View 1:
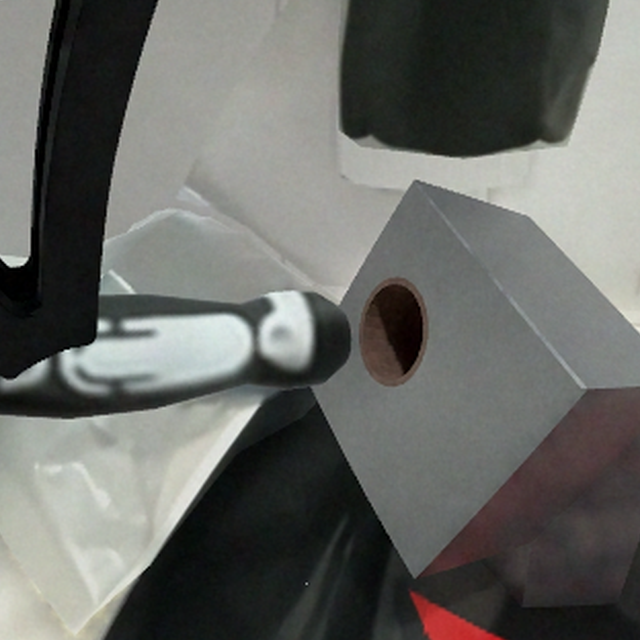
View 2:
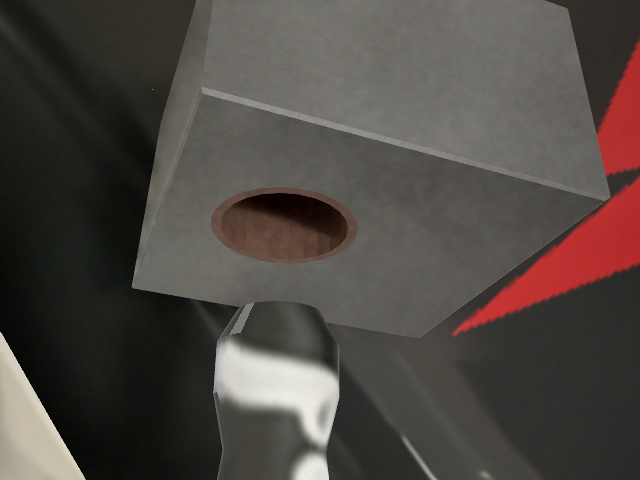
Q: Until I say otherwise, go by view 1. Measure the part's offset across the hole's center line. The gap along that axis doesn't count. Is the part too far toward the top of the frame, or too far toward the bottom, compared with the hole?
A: Too far toward the bottom

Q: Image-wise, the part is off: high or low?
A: Low

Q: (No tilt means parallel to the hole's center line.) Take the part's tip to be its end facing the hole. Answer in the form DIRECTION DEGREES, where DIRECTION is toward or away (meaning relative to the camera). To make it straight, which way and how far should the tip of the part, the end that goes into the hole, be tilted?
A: away 2

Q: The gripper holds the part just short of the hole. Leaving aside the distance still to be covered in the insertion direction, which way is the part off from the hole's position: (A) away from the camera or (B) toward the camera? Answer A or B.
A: A

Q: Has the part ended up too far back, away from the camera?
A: Yes

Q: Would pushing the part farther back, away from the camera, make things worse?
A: Yes

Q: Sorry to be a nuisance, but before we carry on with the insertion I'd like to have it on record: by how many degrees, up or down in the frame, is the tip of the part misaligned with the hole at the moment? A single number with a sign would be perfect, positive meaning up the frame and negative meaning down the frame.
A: +8°

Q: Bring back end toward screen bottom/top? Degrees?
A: Toward screen top, 8°
